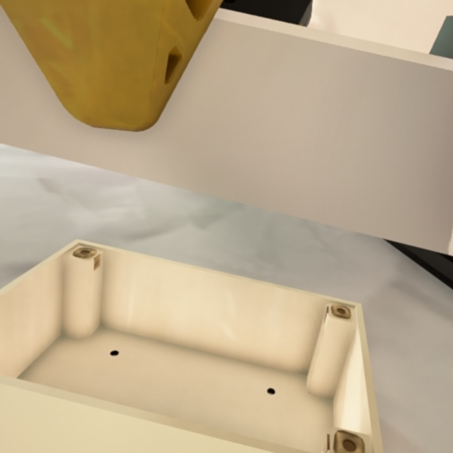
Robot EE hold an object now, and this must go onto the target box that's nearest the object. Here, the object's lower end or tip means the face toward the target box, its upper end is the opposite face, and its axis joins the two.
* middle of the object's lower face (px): (204, 193)
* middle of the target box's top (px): (185, 323)
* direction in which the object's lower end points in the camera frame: [-0.24, 0.97, -0.09]
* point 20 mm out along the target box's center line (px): (194, 263)
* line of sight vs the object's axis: 90°
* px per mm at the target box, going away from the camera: 2.2
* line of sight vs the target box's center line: 54°
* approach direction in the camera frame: [-0.18, 0.95, 0.25]
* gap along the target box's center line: 41.4 mm
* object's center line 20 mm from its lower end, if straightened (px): (215, 119)
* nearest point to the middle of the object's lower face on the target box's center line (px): (205, 192)
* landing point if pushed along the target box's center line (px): (185, 325)

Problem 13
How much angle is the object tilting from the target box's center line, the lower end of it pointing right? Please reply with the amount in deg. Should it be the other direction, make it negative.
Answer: -6

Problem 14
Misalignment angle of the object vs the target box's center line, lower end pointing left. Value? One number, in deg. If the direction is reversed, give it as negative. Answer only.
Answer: 6

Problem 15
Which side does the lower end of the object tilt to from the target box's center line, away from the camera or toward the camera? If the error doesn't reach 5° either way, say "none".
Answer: toward

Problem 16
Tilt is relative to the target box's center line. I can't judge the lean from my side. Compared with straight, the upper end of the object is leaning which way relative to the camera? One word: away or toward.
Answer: away

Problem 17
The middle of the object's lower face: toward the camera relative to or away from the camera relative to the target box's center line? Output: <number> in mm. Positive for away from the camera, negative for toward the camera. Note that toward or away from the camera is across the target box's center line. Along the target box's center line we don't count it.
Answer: -0.9

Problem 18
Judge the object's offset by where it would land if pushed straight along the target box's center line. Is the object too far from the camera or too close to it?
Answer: Too close to the camera, by 0.9 mm.
